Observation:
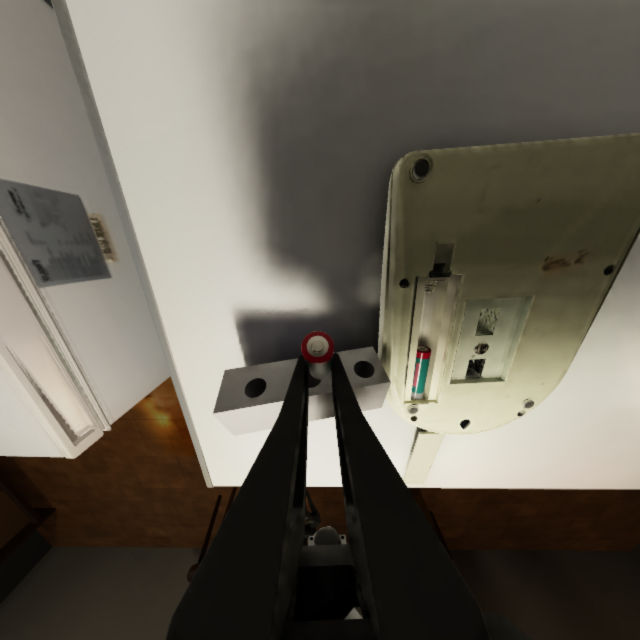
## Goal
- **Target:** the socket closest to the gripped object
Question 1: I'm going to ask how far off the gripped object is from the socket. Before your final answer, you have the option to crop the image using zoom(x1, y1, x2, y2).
zoom(230, 300, 380, 450)
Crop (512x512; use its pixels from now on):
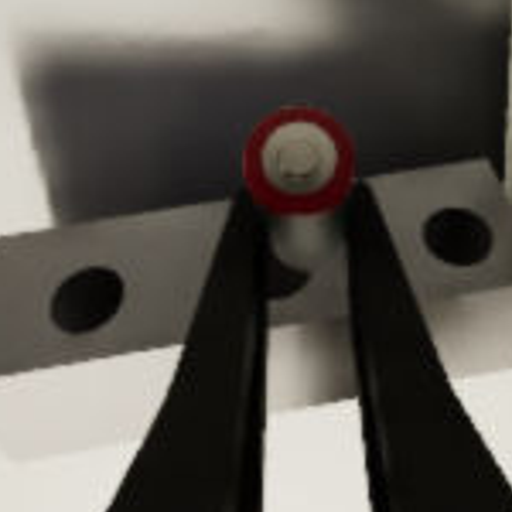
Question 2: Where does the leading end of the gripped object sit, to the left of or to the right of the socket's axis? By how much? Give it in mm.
6.9 mm right
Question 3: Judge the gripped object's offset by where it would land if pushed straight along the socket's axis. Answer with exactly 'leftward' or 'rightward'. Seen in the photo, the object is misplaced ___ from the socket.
rightward
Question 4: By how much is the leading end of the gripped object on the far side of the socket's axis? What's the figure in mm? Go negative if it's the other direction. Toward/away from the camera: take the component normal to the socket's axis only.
-7.0
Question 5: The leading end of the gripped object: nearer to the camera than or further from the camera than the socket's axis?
Nearer
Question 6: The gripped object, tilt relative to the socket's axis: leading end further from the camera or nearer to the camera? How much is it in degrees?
24° further
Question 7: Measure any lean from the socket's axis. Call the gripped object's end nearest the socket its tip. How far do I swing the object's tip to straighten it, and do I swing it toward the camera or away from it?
24°, toward the camera
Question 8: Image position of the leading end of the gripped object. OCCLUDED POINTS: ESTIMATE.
(307, 233)
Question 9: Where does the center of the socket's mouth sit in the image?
(277, 266)
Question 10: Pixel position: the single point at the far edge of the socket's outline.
(274, 236)
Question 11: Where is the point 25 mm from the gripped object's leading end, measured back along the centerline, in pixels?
(304, 203)
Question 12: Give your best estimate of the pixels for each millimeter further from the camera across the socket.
4.0
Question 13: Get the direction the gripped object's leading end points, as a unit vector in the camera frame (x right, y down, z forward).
[0.02, 0.43, 0.90]
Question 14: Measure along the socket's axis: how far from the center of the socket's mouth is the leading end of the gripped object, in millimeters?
20.7 mm
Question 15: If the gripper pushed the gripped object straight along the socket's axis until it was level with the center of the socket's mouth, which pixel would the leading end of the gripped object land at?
(312, 290)
